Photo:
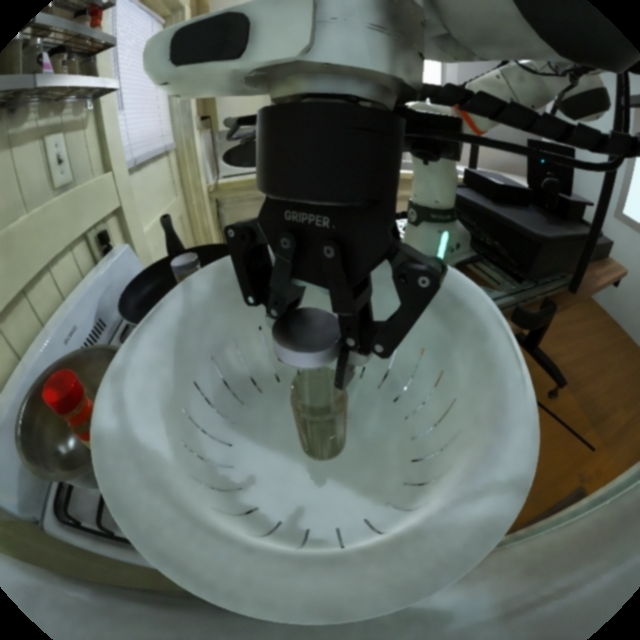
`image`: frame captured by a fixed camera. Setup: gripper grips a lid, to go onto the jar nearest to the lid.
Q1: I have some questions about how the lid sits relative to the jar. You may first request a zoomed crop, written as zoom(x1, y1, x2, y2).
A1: zoom(240, 300, 400, 460)
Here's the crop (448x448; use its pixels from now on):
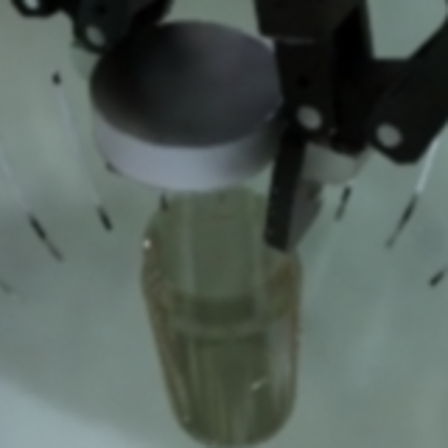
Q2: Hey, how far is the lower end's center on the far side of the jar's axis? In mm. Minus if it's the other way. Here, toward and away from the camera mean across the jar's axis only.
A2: 8.1
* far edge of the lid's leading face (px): (184, 62)
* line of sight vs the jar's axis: 38 degrees
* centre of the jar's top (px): (218, 239)
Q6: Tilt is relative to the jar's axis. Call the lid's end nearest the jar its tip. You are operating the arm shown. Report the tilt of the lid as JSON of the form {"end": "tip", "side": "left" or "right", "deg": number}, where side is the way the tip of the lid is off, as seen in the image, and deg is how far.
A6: {"end": "tip", "side": "left", "deg": 4}
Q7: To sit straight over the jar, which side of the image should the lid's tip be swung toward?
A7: Right
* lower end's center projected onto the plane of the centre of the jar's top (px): (200, 216)
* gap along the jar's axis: 33.9 mm
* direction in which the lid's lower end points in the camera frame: [-0.01, 0.79, 0.62]
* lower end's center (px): (189, 123)
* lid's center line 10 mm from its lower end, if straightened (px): (186, 90)
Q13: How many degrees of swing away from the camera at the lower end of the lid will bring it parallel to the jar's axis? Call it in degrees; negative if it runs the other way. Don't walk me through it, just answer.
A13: 1
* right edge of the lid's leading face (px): (286, 118)
